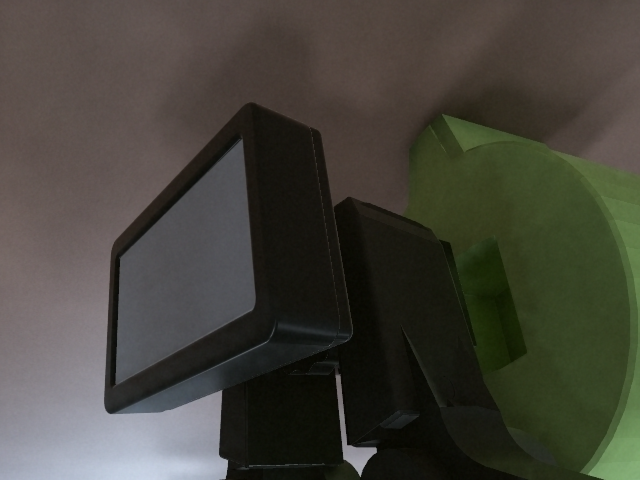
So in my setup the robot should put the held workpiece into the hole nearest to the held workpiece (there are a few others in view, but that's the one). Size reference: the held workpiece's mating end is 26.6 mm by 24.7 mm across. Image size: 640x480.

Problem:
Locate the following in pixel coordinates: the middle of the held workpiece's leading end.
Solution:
(414, 311)

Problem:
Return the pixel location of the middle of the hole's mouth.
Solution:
(463, 315)

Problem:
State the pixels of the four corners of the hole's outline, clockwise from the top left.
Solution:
(416, 284), (493, 230), (529, 358), (435, 393)

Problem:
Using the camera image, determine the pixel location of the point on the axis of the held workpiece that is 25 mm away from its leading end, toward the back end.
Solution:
(332, 299)

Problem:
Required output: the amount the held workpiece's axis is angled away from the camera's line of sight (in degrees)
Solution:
39

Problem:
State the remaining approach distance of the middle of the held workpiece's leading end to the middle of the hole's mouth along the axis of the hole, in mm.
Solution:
7.7 mm

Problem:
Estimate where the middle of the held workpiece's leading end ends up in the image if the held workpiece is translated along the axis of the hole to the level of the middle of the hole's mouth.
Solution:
(442, 313)

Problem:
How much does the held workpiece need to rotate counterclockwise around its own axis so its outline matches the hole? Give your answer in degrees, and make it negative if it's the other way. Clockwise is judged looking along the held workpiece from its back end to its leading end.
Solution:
2

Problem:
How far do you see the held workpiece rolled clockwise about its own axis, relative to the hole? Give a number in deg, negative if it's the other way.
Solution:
2

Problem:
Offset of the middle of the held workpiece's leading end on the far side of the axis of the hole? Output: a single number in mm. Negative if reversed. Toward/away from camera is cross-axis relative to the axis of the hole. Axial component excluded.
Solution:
7.3

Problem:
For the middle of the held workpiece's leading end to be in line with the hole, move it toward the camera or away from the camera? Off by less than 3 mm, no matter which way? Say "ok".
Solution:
Toward

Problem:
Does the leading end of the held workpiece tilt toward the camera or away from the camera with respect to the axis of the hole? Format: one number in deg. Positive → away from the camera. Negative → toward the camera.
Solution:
16

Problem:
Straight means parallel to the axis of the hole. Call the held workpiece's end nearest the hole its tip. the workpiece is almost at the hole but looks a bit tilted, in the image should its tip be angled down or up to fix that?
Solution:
its tip should be angled up.

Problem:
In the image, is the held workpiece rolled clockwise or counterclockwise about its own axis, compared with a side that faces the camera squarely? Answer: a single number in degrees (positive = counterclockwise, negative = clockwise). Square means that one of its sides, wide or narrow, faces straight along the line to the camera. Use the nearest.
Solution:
24
